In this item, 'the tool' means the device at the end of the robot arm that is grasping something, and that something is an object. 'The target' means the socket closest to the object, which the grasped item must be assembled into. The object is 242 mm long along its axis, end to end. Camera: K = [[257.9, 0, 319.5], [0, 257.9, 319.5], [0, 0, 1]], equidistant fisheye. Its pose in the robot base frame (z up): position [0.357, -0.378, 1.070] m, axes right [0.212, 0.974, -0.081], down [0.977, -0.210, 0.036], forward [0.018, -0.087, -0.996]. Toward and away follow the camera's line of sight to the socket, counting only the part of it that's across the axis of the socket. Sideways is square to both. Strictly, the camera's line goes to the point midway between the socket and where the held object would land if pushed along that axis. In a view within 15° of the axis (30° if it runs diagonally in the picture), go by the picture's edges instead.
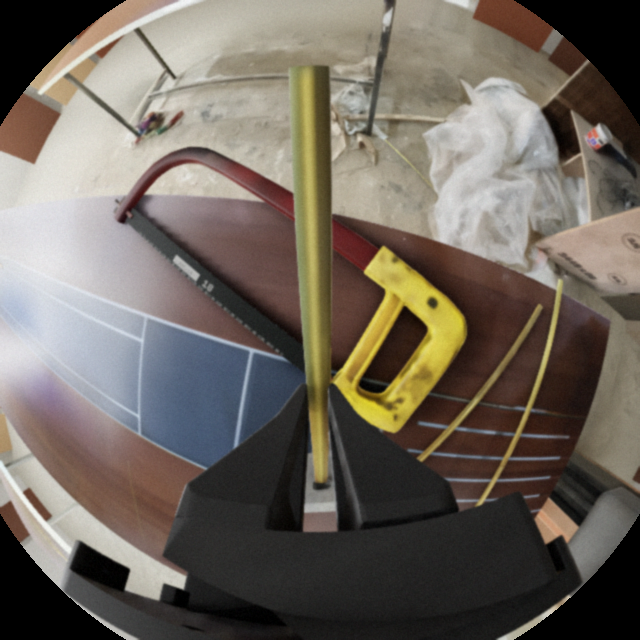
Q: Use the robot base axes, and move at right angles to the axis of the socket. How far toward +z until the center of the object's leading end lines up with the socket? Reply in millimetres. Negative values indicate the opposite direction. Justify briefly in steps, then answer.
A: Move to the right ≈ -1.1 mm, along [-0.14, 0.93, -0.33]
Move away from the viewer ≈ -3.1 mm, along [-0.37, -0.36, -0.86]
z: -1.1 × -0.33 + -3.1 × -0.86 = 3.0 mm
Answer: 3.0

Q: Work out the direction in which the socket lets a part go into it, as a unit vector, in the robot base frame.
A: [0.92, 0.00, -0.40]

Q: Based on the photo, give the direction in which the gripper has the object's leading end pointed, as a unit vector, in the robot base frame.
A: [0.80, -0.21, -0.56]

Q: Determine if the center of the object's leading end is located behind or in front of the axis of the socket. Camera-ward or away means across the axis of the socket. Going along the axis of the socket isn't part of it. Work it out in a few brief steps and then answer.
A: Leading end at (321, 480), socket at (321, 484)
Gap along the axis ≈ 1.9 mm
Pushed straight in, it lands at (321, 481)
Its miss has a component of 3.0 px away from the viewer
Scale that way ≈ 0.97 px/mm
Offset = 3.0 / 0.97 = 3.1 mm
Answer: Behind

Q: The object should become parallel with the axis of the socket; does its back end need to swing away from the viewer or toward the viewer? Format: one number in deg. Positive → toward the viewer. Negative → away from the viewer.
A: -15

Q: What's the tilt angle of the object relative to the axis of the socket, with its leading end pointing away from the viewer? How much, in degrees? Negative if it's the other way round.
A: 15

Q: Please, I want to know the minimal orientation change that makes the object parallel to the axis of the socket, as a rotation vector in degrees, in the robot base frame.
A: [5, -12, 11]
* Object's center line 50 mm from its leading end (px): (320, 458)
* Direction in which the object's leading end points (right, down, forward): [0.01, 0.80, 0.59]
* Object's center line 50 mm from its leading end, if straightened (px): (305, 447)
